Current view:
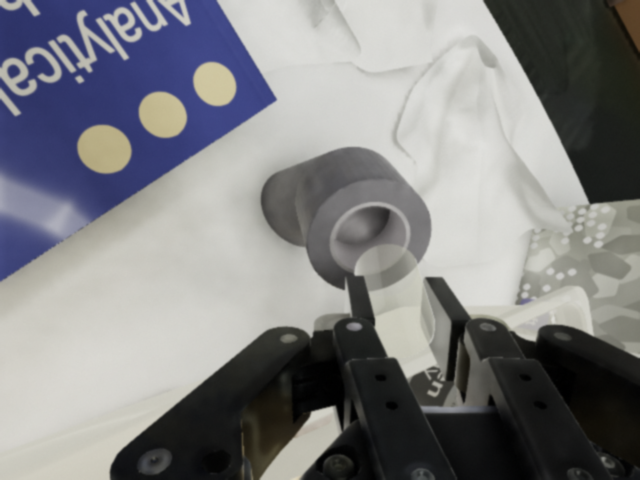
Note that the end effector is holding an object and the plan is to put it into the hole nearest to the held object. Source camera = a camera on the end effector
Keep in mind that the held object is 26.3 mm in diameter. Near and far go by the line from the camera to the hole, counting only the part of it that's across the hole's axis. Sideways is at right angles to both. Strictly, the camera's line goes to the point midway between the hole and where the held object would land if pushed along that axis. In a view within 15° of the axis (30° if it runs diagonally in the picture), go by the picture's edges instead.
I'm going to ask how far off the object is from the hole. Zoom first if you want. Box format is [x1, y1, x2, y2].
[260, 170, 480, 390]
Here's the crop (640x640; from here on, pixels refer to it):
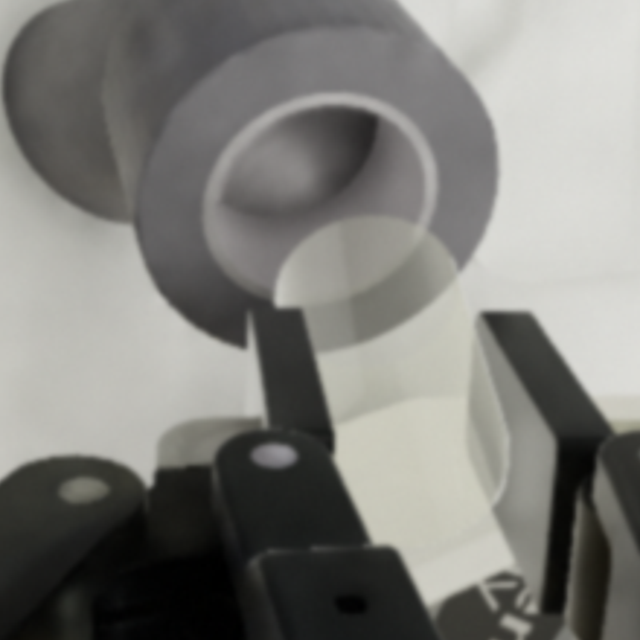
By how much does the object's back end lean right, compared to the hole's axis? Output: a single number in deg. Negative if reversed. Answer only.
-9
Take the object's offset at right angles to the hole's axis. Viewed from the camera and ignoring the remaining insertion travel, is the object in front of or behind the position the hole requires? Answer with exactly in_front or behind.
behind
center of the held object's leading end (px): (366, 294)
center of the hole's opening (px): (321, 203)
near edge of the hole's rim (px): (276, 119)
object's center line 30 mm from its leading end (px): (397, 430)
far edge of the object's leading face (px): (401, 360)
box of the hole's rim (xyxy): [215, 104, 425, 294]
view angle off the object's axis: 35 degrees
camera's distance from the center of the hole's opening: 18.5 cm
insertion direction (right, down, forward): [-0.16, -0.48, 0.87]
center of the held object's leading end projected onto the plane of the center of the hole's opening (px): (360, 282)
